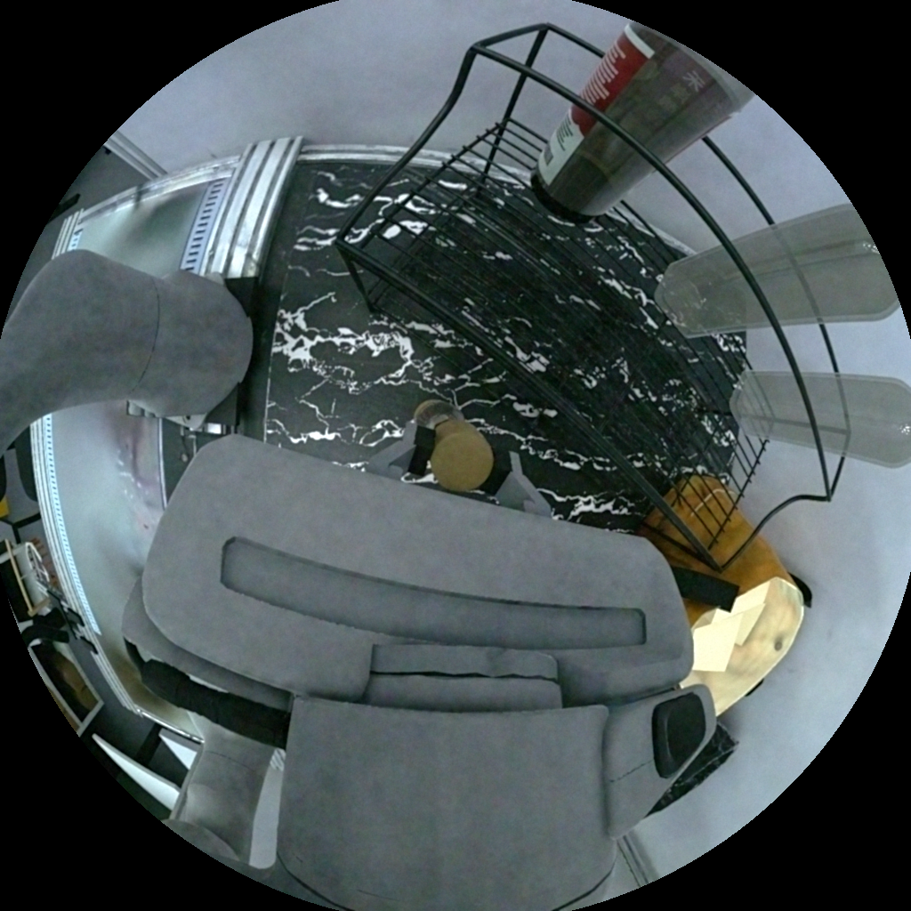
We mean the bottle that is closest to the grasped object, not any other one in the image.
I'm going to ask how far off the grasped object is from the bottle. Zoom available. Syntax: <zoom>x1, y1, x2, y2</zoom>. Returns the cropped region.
<zoom>390, 390, 490, 490</zoom>
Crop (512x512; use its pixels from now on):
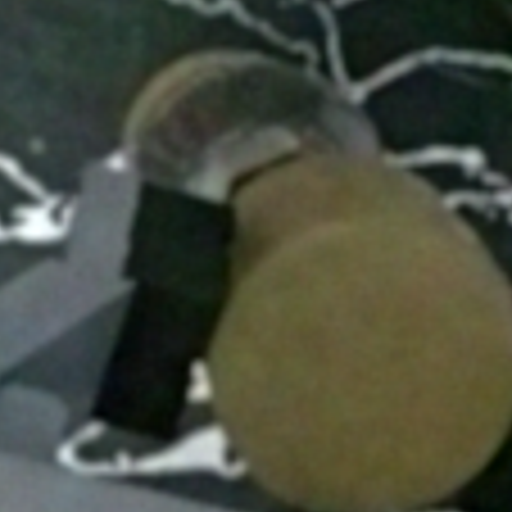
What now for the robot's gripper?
Swing the grasped object's tail end 7 deg up in the image, pivoting on its leading end. Move the grasped object 2 mm left and 2 mm up in the image. Then guide it straight on.
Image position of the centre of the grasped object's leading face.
(334, 291)
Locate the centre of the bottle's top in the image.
(293, 238)
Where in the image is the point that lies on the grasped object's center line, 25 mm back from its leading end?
(370, 369)
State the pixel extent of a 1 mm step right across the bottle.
8.4
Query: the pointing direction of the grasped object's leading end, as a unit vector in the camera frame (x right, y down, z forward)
[-0.13, -0.30, 0.95]
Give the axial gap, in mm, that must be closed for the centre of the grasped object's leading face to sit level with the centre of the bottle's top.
Unclear from nearly end-on: about 9 to 29 mm. A side view would settle it.
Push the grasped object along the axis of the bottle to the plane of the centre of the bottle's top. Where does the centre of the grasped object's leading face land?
(308, 257)
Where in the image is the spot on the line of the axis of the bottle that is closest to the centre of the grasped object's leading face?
(318, 270)
